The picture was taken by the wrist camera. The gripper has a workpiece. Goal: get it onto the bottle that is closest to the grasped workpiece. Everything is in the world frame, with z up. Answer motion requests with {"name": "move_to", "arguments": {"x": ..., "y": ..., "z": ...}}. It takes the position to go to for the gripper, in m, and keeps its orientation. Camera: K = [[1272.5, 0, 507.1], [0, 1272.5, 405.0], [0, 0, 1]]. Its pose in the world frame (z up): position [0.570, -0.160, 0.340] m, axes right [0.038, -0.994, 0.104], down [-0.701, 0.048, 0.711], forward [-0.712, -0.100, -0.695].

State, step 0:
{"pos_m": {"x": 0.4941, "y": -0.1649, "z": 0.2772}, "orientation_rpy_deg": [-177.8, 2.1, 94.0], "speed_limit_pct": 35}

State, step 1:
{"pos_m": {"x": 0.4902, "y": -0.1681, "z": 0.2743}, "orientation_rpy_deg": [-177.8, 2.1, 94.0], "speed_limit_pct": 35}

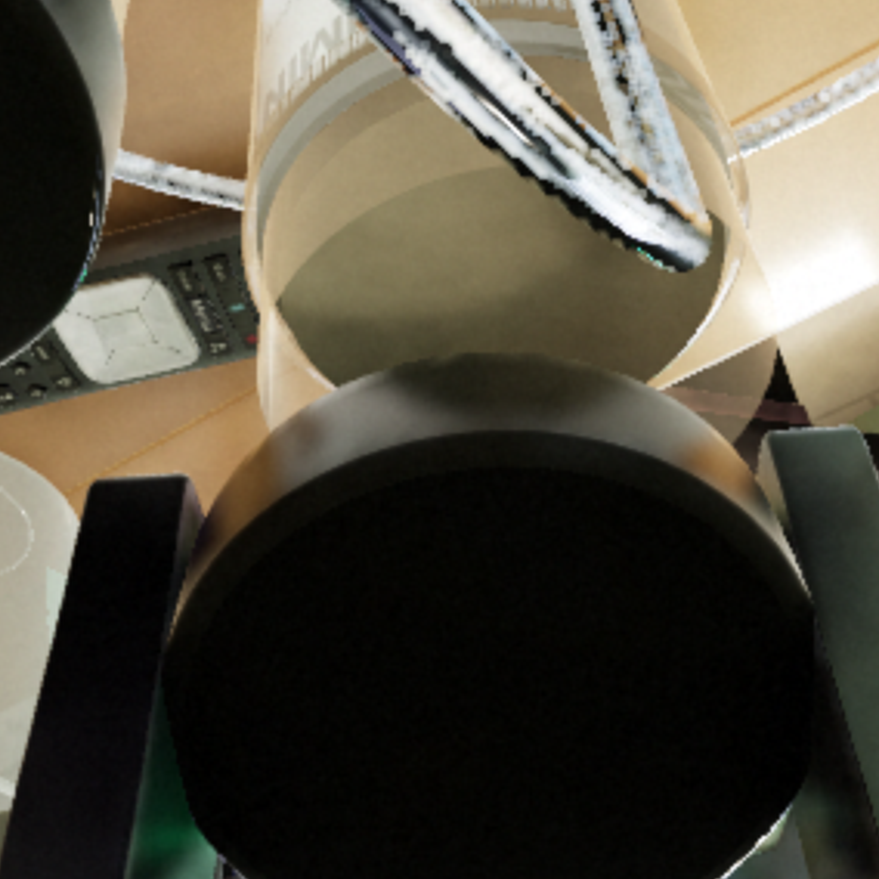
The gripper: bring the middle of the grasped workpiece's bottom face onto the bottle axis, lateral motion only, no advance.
{"name": "move_to", "arguments": {"x": 0.5023, "y": -0.1714, "z": 0.2743}}
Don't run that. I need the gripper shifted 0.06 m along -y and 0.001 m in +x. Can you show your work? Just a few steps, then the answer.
Now at {"x": 0.4902, "y": -0.1681, "z": 0.2743}
Move by {"x": 0.0010, "y": -0.0600, "z": 0.0000}
x: 0.4902 + 0.0010 = 0.4912
y: -0.1681 - 0.0600 = -0.2281
z: 0.2743 + 0.0000 = 0.2743
So: {"name": "move_to", "arguments": {"x": 0.4912, "y": -0.2281, "z": 0.2743}}
